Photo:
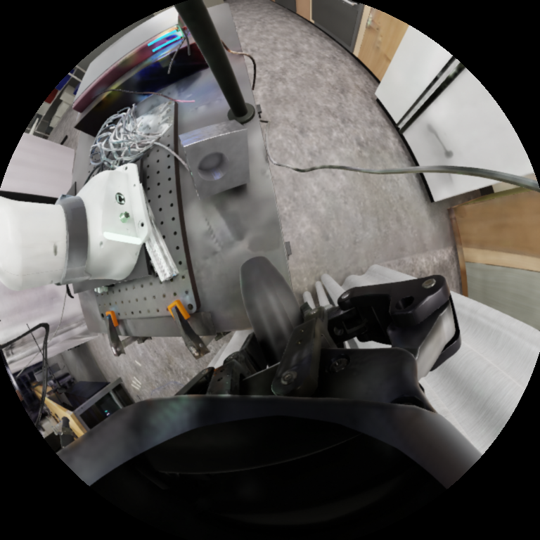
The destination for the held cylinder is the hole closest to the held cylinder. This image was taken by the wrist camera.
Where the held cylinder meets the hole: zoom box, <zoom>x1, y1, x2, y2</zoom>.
<zoom>60, 150, 330, 420</zoom>
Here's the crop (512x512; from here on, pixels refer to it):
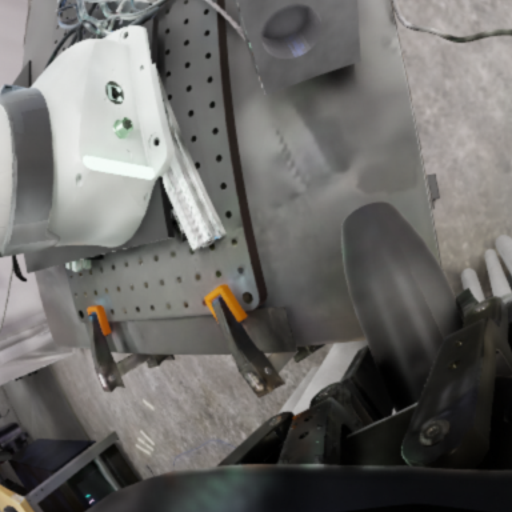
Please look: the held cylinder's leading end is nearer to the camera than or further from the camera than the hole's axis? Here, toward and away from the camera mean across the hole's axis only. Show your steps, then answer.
Leading end at (367, 216), hole at (292, 32)
Gap along the axis ≈ 145.8 mm
Pushed straight in, it lands at (276, 47)
Its miss has a component of 5.3 px further from the camera
Scale that way ≈ 1.19 px/mm
Offset = 5.3 / 1.19 = 4.5 mm
Answer: Further
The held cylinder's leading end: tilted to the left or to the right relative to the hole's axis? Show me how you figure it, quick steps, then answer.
Leading end at (367, 216)
50 mm back along its center line: (412, 322)
If it were straight, that would be at (423, 317)
The difference has a component of 11.8 px to the left
At about 2.56 px/mm, that's 11.8 / 2.56 = 4.6 mm
Its rear end leans asin(4.6 / 50) = 5° that way, so its leading end points to the right
Answer: Right
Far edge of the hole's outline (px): (303, 53)
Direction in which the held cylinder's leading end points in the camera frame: [-0.38, -0.83, 0.41]
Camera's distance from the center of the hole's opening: 25.9 cm
